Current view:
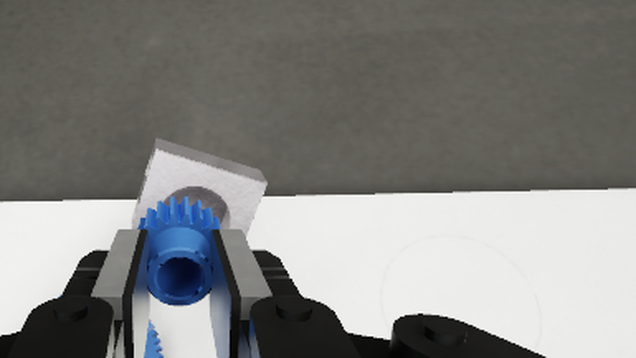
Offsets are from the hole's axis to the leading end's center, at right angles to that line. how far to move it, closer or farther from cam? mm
farther, 7.7 mm

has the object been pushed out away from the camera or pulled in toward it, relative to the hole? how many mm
pulled in toward the camera, 7.7 mm

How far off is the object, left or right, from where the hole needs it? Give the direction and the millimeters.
4.5 mm left

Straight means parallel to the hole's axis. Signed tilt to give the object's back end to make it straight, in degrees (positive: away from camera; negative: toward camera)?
-4.1°

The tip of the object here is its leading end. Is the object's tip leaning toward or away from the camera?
It's leaning toward the camera.

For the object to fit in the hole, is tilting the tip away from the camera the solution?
Yes
